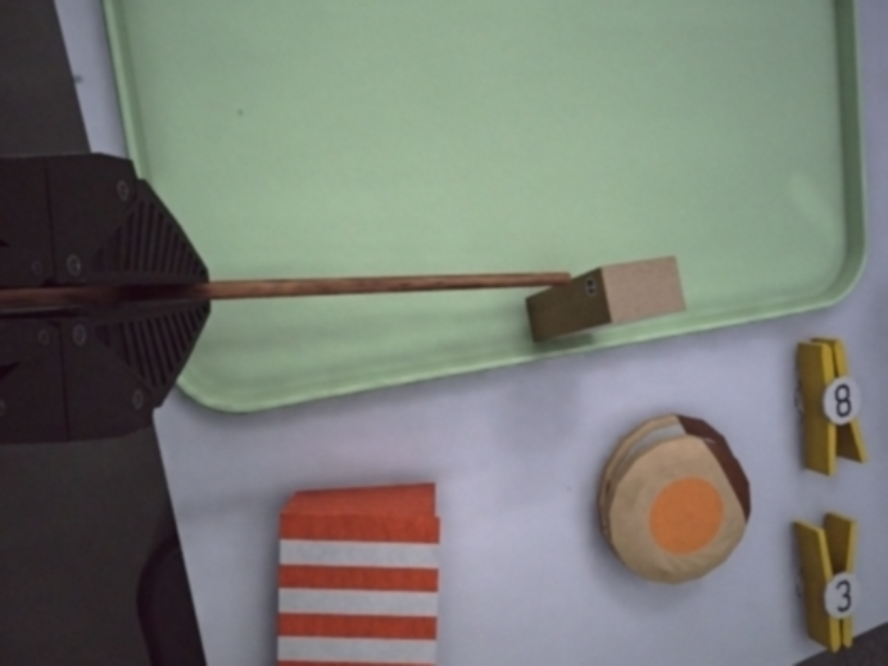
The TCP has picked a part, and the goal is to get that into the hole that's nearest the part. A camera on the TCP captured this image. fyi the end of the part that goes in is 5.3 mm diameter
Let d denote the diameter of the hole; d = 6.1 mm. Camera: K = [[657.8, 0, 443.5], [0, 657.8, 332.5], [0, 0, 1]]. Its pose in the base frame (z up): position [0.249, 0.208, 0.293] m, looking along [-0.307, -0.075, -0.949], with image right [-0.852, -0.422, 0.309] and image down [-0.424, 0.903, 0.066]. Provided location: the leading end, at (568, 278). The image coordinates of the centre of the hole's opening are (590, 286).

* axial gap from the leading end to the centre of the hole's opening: 14 mm
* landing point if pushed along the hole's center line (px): (600, 274)
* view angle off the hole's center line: 60 deg

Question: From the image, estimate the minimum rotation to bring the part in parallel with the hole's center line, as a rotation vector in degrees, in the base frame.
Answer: [0, 1, 6]
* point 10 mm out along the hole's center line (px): (568, 290)
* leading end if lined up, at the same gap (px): (559, 291)
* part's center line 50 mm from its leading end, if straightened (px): (442, 297)
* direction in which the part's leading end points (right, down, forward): [0.95, -0.06, 0.32]

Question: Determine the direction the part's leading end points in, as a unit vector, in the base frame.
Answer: [-0.88, -0.47, -0.01]

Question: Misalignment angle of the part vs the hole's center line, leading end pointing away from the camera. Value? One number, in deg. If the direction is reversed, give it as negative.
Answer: 1
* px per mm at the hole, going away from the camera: 1.3
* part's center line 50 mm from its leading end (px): (442, 282)

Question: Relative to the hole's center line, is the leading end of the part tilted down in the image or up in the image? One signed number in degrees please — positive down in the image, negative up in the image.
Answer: 6

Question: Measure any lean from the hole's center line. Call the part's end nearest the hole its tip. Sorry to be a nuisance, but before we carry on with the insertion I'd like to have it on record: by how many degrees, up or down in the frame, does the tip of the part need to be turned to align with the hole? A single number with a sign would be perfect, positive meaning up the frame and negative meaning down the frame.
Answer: +6°

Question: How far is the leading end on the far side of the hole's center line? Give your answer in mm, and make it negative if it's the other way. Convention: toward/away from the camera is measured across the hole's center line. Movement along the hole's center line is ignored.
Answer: -9

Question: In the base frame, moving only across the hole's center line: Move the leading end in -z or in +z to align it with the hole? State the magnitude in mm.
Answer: -z, 8 mm
